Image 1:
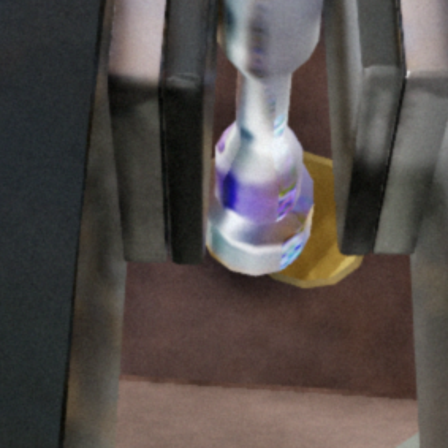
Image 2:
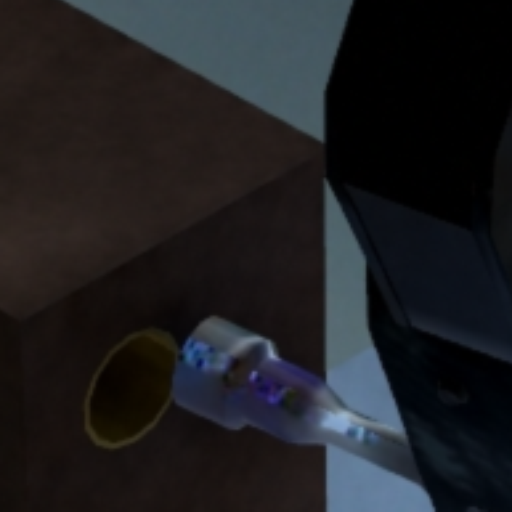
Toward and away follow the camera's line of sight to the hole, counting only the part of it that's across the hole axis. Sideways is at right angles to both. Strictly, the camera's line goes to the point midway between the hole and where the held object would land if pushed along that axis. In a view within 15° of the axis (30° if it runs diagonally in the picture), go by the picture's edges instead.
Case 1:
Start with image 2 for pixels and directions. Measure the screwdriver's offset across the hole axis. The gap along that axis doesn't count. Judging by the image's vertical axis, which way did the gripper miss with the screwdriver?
Up
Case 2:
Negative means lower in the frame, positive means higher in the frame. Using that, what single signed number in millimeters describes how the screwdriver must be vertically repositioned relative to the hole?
-6.2 mm
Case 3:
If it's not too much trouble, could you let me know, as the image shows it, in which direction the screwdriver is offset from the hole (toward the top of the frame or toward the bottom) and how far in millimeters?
Toward the top of the frame, 6.2 mm
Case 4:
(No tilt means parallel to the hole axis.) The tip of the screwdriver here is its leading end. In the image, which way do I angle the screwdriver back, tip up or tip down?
Tip up
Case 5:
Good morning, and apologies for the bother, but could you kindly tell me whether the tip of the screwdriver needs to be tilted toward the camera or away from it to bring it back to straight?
Away
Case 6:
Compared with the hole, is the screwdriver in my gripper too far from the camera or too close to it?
It's too far from the camera.
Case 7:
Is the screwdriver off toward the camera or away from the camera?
away from the camera
